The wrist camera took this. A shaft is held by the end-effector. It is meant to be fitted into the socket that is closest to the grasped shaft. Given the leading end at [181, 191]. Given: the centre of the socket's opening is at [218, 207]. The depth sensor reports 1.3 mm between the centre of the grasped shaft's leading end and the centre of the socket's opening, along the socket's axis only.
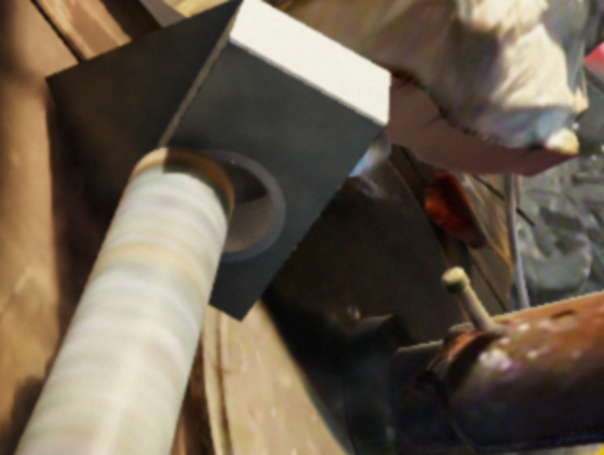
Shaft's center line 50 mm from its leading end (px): [142, 310]
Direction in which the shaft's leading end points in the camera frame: [0.20, -0.48, 0.86]
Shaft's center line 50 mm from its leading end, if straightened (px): [138, 309]
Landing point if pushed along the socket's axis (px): [182, 188]

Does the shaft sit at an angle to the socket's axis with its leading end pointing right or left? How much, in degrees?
Left, 1.0°

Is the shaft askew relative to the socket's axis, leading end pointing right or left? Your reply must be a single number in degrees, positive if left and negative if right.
1.0

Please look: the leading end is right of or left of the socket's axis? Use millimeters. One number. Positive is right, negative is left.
-10.5

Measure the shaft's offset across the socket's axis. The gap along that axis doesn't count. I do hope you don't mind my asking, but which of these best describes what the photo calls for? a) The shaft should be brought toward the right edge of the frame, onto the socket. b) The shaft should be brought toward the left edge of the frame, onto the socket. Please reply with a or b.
a
